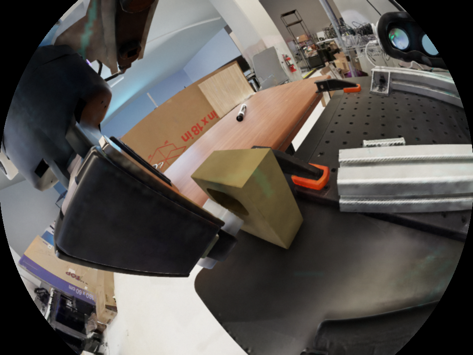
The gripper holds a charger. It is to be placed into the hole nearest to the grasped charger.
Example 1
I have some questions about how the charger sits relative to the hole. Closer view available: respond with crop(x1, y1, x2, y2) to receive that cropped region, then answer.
crop(190, 150, 290, 250)
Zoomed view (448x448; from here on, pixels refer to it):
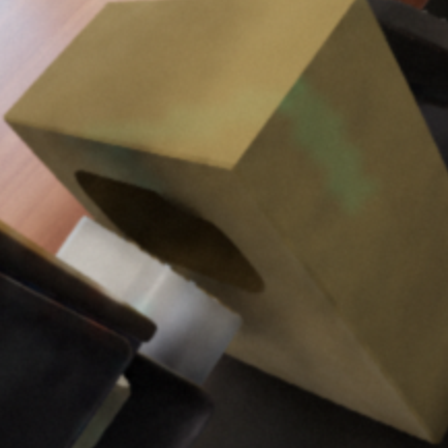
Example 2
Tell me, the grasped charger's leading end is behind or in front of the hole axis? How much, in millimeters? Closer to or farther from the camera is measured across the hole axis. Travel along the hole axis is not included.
behind, 5 mm
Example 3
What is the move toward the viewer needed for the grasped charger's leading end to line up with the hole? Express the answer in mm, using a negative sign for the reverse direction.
5
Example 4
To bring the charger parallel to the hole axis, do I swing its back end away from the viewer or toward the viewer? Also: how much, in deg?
toward, 11 degrees
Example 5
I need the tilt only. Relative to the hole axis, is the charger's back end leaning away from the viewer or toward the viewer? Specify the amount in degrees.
away, 11 degrees
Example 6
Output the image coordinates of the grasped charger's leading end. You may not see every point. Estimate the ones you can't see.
(160, 265)
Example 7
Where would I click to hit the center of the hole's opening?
(163, 231)
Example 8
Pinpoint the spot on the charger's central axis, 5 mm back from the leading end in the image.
(145, 287)
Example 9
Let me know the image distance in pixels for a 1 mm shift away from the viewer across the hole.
1.4
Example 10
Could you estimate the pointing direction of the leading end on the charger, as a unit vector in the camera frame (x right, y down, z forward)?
[0.55, -0.80, 0.23]
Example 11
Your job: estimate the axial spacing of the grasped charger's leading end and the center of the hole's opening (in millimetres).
4 mm
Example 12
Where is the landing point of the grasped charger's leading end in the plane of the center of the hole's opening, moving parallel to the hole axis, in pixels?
(173, 247)
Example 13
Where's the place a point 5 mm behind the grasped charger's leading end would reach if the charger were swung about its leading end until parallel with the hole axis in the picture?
(144, 286)
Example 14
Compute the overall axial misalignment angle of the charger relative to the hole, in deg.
11 degrees
